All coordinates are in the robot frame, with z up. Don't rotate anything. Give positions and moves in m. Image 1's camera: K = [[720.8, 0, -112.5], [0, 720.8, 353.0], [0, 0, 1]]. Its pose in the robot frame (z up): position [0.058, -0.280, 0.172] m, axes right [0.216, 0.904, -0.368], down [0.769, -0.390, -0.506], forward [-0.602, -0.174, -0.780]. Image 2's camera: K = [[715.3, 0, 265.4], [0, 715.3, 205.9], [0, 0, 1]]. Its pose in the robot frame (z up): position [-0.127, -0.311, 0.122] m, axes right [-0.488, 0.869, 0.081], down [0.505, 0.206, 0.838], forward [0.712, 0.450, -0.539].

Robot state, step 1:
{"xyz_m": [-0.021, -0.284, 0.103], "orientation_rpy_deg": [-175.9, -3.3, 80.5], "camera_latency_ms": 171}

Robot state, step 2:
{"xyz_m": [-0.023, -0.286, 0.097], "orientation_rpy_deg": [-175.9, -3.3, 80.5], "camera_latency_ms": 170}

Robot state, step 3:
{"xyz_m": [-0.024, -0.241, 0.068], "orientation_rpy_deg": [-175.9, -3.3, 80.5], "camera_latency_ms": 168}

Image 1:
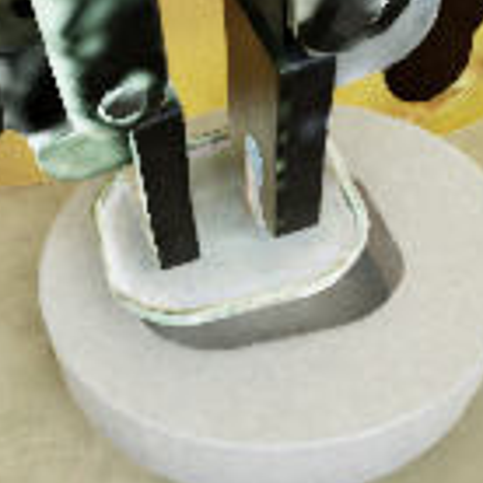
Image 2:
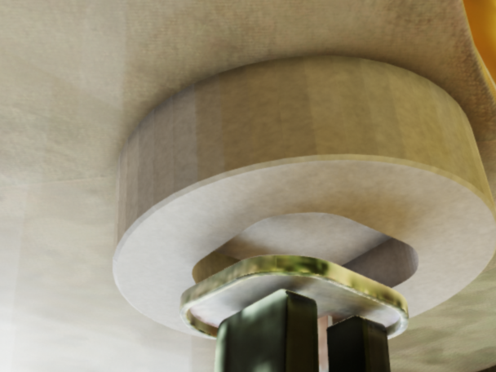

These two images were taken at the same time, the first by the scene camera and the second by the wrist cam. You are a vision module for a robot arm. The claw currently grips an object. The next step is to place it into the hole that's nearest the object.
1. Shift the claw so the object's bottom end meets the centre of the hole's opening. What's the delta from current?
[0.002, 0.005, -0.009]
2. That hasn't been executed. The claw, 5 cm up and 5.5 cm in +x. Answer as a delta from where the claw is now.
[0.055, 0.000, 0.050]
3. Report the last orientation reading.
[-175.9, -3.3, 80.5]
